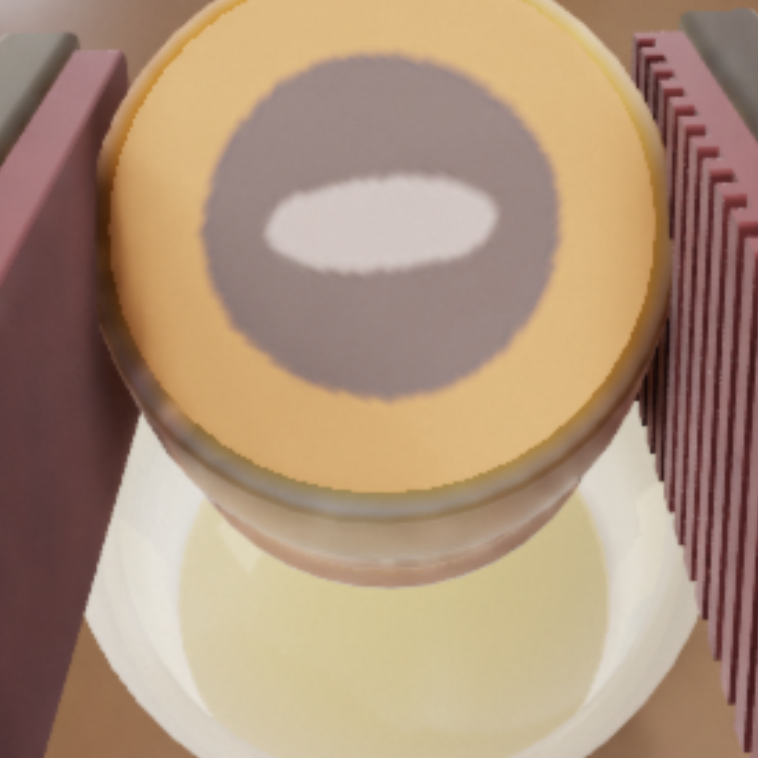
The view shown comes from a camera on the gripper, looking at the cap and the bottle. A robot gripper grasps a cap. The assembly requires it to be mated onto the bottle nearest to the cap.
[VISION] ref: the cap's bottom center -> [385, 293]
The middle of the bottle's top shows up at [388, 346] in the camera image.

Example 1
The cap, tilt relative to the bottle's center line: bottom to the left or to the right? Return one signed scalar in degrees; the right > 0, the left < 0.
+0.6
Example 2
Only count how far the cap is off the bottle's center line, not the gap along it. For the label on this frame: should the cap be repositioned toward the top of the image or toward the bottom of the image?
Top
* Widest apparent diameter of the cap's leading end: 541 px
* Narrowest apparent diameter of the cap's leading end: 522 px
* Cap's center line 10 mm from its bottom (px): [382, 244]
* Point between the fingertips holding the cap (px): [382, 218]
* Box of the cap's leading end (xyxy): [117, 36, 655, 559]
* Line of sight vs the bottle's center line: 14.7°
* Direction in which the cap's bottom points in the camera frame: [0.03, 0.13, 0.99]
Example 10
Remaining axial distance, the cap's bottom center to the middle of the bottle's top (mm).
Unclear when looking along the axis: roughly 23 to 39 mm. A look from the side would help.
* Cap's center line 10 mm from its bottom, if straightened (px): [384, 242]
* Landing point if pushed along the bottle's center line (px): [387, 402]
